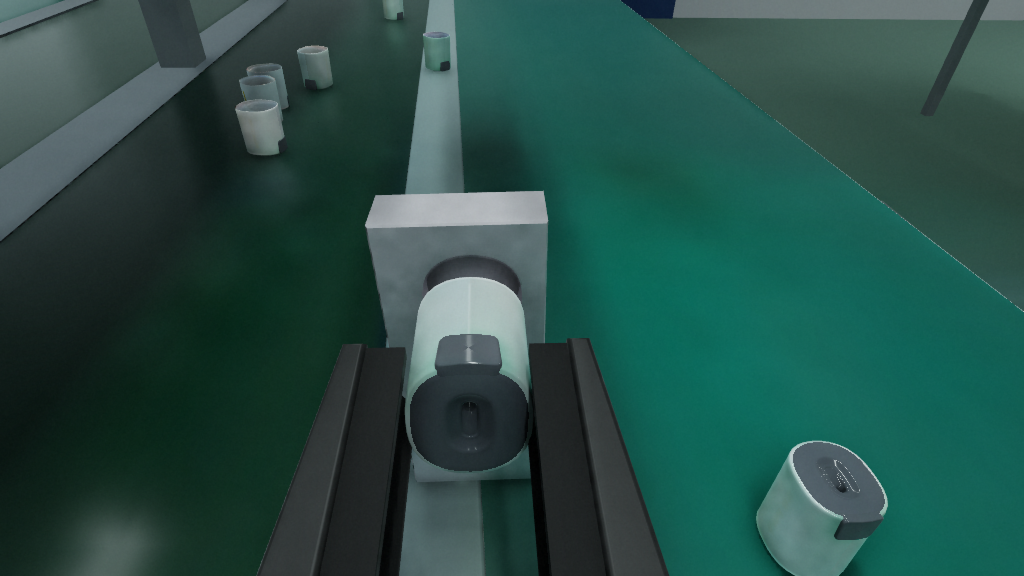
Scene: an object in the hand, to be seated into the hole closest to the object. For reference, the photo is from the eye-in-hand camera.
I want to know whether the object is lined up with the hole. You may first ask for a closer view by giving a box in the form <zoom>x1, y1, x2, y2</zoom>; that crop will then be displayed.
<zoom>200, 130, 570, 500</zoom>
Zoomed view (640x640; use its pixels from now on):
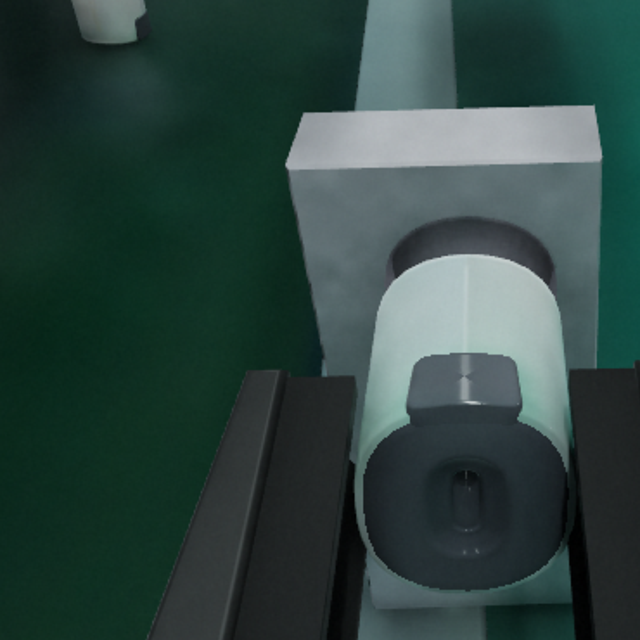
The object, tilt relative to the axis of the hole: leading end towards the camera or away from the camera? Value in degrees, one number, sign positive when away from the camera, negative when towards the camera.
8.4
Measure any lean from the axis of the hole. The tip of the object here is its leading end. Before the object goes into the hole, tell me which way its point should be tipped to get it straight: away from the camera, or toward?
Toward
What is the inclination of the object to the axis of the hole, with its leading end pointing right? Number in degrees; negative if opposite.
-0.8
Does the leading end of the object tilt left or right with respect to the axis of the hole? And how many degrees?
0.8° left
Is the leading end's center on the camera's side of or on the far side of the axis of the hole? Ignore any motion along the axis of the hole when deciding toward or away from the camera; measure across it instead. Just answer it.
Camera's side
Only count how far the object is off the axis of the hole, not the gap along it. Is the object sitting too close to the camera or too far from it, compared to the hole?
Too close
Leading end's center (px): [469, 343]
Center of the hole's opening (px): [471, 294]
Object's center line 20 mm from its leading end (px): [467, 427]
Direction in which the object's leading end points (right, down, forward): [-0.05, -0.48, 0.88]
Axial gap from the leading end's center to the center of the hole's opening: 16.7 mm
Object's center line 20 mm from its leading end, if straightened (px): [464, 443]
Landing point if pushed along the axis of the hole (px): [472, 275]
